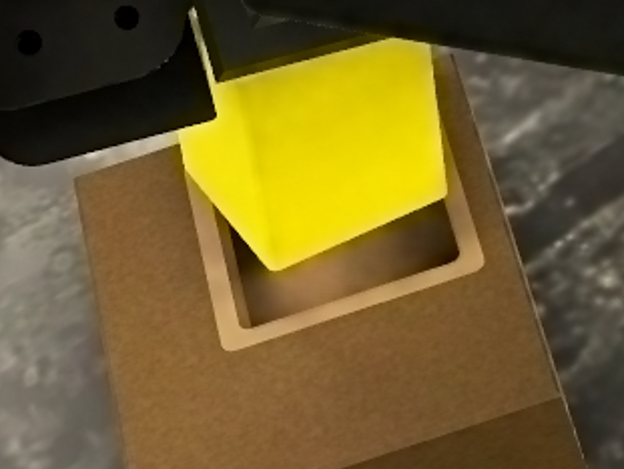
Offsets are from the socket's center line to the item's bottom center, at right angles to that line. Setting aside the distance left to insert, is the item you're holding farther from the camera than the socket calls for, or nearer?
Farther
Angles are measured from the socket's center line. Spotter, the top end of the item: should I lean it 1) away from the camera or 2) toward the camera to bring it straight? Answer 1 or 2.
2
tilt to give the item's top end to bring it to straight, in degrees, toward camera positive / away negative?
+4.3°
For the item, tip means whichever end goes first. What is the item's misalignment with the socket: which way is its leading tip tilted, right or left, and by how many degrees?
Left, 10.2 degrees
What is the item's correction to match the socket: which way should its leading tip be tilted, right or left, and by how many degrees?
Right, 10.2 degrees
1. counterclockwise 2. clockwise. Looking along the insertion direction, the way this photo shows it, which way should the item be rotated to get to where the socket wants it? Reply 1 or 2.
2
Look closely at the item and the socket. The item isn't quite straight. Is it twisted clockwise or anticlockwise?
anticlockwise
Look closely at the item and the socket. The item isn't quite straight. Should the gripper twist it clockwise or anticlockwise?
clockwise
